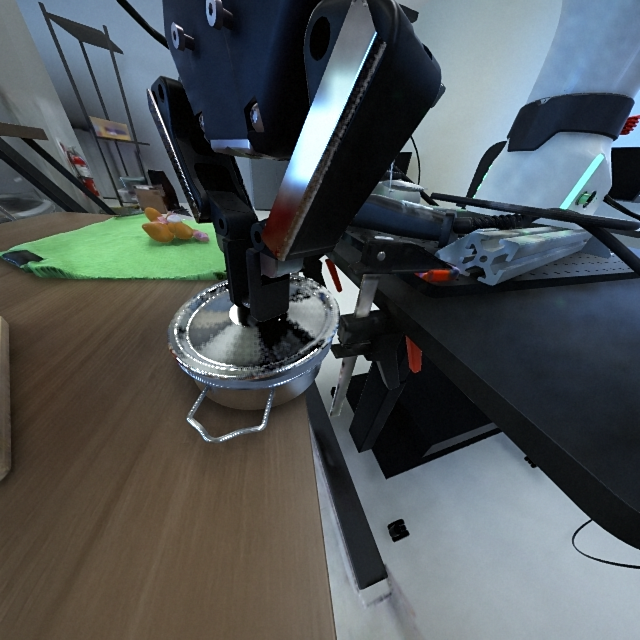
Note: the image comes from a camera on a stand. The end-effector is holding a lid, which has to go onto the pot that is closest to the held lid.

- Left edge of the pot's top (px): (174, 333)

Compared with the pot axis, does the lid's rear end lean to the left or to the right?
Left
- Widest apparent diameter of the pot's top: 161 px
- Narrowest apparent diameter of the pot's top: 96 px

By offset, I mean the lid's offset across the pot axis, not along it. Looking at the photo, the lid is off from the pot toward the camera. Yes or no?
Yes

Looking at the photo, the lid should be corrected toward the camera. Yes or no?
No

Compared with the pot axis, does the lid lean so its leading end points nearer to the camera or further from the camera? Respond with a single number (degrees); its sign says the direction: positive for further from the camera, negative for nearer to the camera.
3

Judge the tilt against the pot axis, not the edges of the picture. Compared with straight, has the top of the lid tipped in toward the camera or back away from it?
It has tipped 3 degrees in toward the camera.
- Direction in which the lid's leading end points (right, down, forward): [-0.01, 0.77, 0.63]
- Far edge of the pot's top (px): (257, 291)
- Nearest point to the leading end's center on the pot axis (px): (258, 311)
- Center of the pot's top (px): (259, 326)
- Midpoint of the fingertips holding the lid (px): (258, 305)
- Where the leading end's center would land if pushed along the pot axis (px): (261, 329)
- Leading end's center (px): (260, 314)

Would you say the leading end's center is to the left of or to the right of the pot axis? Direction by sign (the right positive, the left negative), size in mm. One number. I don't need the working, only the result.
1

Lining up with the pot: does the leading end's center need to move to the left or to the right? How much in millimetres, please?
1 mm left
